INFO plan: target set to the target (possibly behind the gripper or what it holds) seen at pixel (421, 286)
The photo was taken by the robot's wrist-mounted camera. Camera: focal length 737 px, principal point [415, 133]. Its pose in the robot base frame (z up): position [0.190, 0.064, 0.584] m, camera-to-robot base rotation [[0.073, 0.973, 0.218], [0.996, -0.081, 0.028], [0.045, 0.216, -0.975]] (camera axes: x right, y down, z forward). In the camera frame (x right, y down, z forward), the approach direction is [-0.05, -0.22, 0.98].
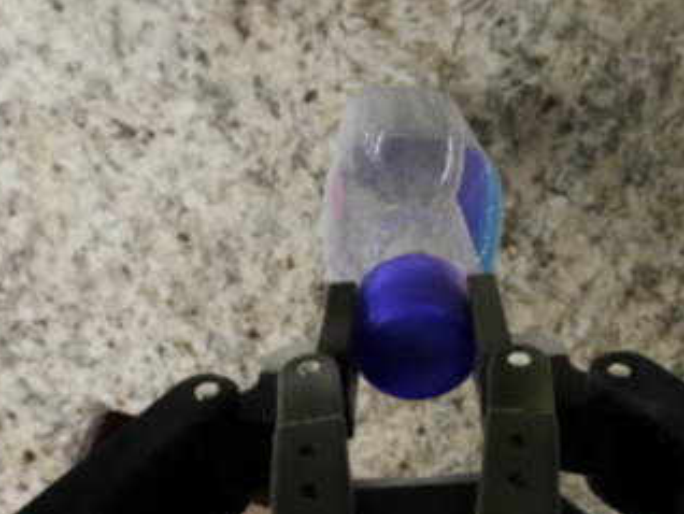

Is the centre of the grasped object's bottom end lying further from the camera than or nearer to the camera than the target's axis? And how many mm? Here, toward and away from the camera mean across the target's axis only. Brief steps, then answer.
Leading end at [414, 301], target at [421, 286]
Gap along the axis ≈ 15.1 mm
Pushed straight on, it lands at [412, 278]
Its miss has a component of 9.1 px nearer to the camera
Scale that way ≈ 3.28 px/mm
Offset = 9.1 / 3.28 = 2.8 mm
So: 2.8 mm nearer
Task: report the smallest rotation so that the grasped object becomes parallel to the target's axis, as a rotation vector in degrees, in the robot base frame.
[-2, -14, 0]
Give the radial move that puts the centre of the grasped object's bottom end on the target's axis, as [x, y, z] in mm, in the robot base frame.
[2.7, 2.5, 0.0]
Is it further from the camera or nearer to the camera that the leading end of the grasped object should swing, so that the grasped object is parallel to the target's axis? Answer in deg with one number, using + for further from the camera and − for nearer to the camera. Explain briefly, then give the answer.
If it were straight, the grasped object would be seen about 25° from end-on
It's seen about 39° from end-on
Its tail end leans 39 - 25 = 14° further from the camera, so its leading end points nearer to the camera
So: 14
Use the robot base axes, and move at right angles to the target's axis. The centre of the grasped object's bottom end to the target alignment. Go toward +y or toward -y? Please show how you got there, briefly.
Move to the right ≈ 2.4 mm, along [-0.03, 1.00, 0.00]
Move further from the camera ≈ 2.8 mm, along [1.00, 0.03, 0.00]
y: 2.4 × 1.0 + 2.8 × 0.03 = 2.5 mm
So: +y
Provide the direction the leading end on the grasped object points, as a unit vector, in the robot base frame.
[-0.23, 0.03, -0.97]
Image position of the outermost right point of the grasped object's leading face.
[472, 296]
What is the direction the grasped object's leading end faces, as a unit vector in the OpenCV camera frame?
[-0.03, -0.44, 0.90]
